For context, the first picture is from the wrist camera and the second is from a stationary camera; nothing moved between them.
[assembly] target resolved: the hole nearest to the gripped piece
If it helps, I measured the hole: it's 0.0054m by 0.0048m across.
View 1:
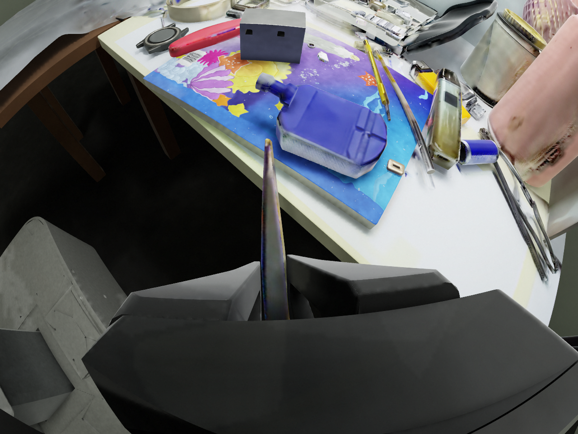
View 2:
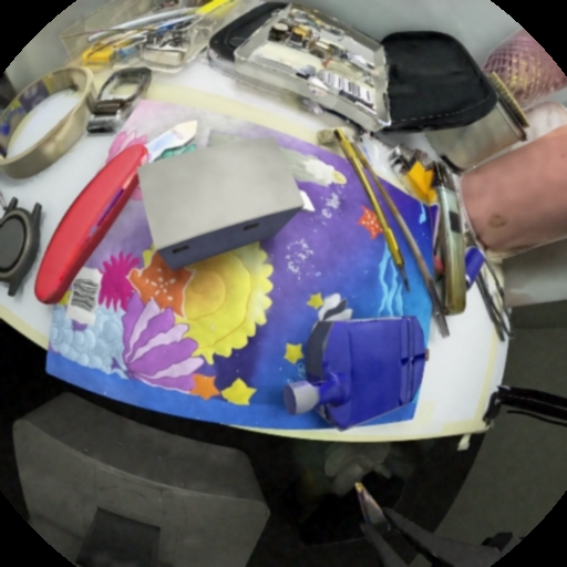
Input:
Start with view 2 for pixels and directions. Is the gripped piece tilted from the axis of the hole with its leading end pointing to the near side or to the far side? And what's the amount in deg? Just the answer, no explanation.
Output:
Near side, 15.1°

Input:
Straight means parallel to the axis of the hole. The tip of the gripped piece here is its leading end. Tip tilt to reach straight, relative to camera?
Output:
15.1° away from the camera.

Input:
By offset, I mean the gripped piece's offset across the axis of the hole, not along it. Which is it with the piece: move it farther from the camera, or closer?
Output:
Move it farther from the camera, 7 mm.

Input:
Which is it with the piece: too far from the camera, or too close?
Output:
Too close to the camera, 7 mm.

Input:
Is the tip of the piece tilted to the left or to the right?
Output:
The tip is tilted to the left.

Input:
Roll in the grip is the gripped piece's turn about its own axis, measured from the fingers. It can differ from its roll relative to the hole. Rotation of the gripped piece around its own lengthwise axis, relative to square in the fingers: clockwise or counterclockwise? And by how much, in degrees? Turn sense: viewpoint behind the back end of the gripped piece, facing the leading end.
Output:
Can't tell exactly from this view: probably between 8.0° counterclockwise and 58.0° counterclockwise. I'd look again from closer, or from another side.

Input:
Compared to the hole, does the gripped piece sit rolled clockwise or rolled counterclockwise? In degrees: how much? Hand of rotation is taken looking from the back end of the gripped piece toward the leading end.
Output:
Can't tell exactly from this view: probably between 14.0° clockwise and 35.0° counterclockwise. I'd look again from closer, or from another side.

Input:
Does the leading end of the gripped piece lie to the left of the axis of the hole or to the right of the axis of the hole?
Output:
Right

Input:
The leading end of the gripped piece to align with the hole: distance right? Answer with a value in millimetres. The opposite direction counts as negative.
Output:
-2
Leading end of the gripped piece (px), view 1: (268,139)
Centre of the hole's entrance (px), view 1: (280,33)
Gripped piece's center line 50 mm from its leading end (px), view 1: (273,248)
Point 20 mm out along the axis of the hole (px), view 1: (279,46)
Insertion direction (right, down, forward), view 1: [0.03, -0.93, 0.37]
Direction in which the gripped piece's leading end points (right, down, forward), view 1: [-0.06, -0.99, 0.13]
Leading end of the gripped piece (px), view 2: (358,485)
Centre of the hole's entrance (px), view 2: (251,226)
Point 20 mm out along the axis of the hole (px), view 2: (272,282)
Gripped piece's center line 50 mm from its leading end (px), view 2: (372,512)
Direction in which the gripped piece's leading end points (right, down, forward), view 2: [-0.38, -0.88, -0.27]
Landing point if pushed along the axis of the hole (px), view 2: (254,219)
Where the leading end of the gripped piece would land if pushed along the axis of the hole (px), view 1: (281,26)
